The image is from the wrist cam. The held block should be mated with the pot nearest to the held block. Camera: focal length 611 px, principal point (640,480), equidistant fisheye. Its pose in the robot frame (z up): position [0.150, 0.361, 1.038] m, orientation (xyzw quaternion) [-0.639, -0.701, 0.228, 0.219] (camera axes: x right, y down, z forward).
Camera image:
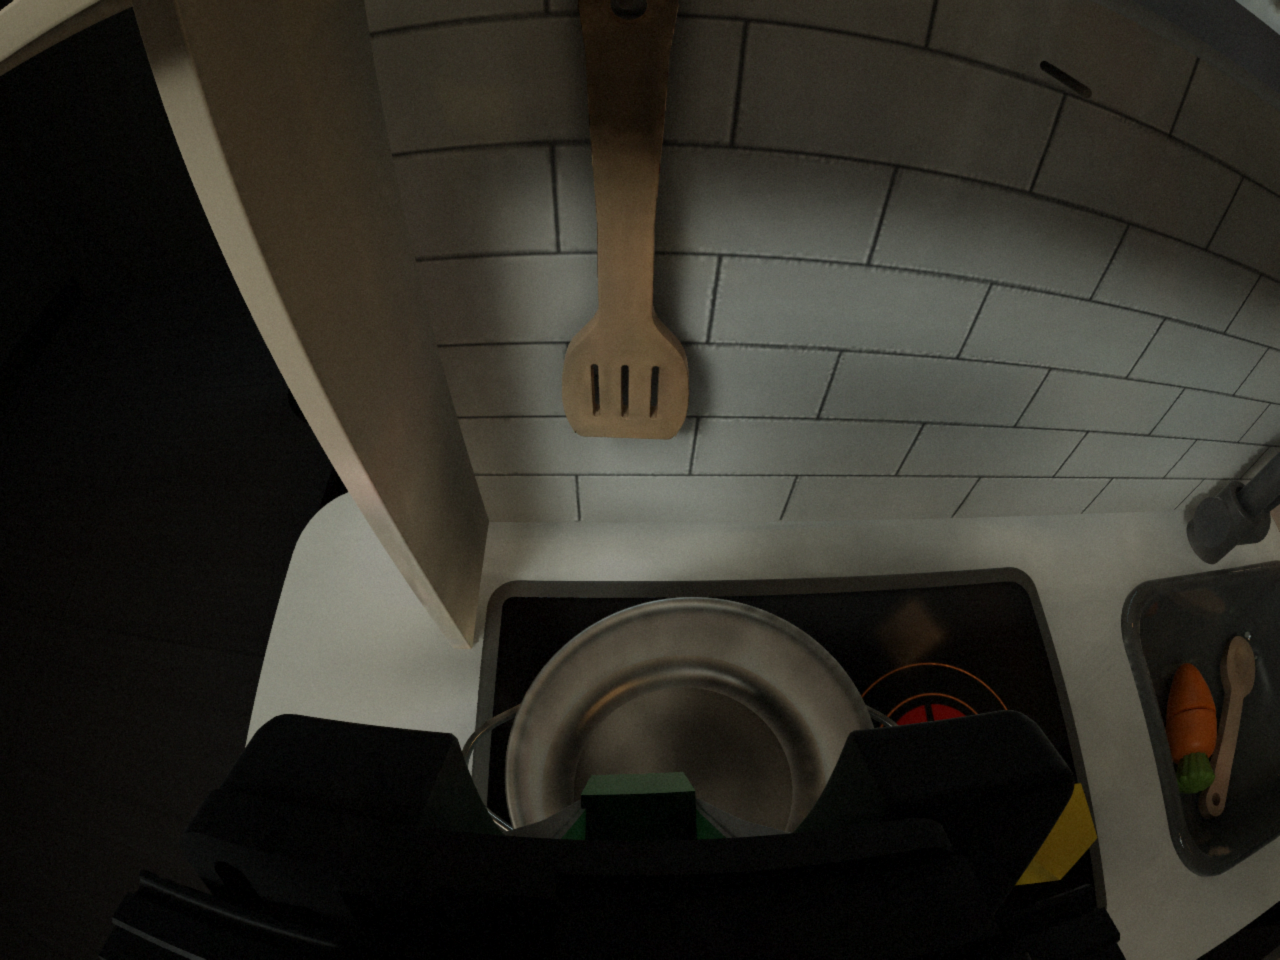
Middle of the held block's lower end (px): (639,834)
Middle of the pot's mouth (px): (698,767)
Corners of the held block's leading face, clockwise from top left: (591,774), (683,771), (687,889), (596,893)
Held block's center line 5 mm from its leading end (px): (639,838)
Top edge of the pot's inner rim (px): (692,603)
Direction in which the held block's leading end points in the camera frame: [-0.01, 0.34, 0.94]
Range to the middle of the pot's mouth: 19.9 cm
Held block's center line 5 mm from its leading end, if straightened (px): (640,833)
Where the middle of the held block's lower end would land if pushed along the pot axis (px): (639,835)
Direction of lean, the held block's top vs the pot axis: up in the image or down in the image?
Down
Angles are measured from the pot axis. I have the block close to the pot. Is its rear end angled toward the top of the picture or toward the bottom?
Bottom
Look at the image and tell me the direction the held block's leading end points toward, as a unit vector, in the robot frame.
[-0.29, -0.02, -0.96]
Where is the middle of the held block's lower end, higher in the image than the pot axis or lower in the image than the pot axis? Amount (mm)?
21.9 mm lower
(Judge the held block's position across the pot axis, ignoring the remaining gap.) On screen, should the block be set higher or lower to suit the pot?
higher
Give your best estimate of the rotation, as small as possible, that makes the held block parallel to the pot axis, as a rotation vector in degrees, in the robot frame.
[1, -17, 0]
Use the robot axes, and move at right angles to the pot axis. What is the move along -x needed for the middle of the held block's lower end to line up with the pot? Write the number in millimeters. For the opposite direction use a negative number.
23.4
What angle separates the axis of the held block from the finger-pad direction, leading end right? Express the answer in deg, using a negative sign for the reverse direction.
0
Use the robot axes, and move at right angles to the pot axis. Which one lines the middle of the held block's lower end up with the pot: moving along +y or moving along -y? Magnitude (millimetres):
16.6 mm +y
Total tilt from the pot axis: 17 degrees
